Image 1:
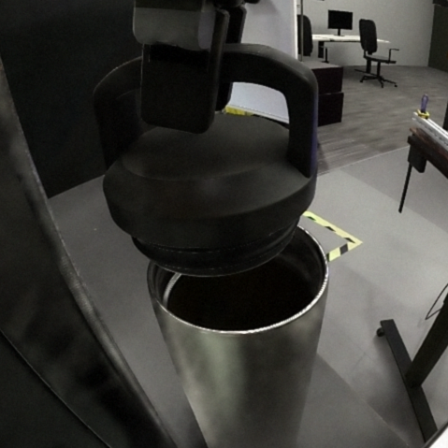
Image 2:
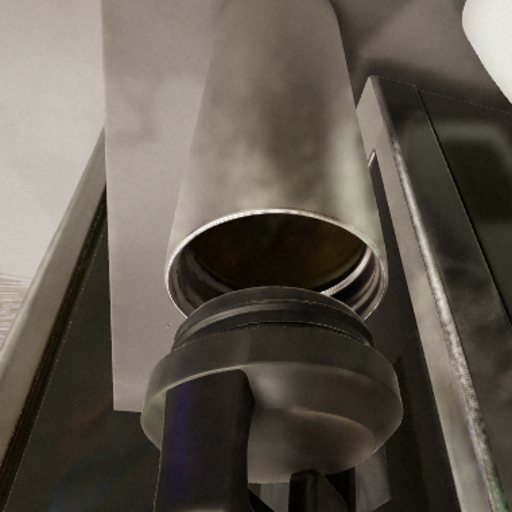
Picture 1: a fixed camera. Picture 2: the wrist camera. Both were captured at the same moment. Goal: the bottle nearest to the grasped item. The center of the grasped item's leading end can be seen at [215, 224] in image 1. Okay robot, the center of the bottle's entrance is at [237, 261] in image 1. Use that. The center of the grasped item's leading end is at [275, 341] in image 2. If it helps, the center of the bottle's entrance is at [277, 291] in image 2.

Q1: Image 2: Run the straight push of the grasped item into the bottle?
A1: No. Move the grasped item 11.6 mm nearer to the camera. Then guide it straight in.
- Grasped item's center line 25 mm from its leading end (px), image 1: [209, 169]
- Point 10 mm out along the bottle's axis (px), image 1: [235, 241]
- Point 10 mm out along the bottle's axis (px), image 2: [277, 316]
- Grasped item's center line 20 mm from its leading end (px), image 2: [274, 397]
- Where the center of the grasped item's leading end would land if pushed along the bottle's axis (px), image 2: [275, 311]
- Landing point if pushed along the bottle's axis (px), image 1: [218, 249]
